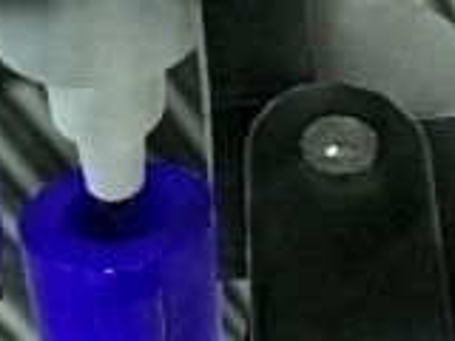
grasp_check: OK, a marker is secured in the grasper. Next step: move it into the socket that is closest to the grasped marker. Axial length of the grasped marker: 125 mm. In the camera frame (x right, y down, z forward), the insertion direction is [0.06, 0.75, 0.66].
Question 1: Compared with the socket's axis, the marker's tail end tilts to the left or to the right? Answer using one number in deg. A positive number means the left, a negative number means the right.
0
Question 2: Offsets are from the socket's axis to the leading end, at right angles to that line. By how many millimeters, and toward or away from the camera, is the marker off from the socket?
3.7 mm toward the camera.
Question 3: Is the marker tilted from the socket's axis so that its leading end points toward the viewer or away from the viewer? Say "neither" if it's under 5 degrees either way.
Away
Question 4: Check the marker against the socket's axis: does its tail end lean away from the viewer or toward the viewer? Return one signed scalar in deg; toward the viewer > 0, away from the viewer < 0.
13
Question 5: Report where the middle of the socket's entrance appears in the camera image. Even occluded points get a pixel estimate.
[117, 214]
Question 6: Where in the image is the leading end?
[118, 215]
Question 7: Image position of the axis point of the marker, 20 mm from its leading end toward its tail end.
[108, 122]
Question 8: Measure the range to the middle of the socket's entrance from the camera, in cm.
21.3 cm
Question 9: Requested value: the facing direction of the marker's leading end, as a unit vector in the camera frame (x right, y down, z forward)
[0.03, 0.57, 0.82]
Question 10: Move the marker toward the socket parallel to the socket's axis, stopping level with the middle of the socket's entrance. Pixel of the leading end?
[121, 239]
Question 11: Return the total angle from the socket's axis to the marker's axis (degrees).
13
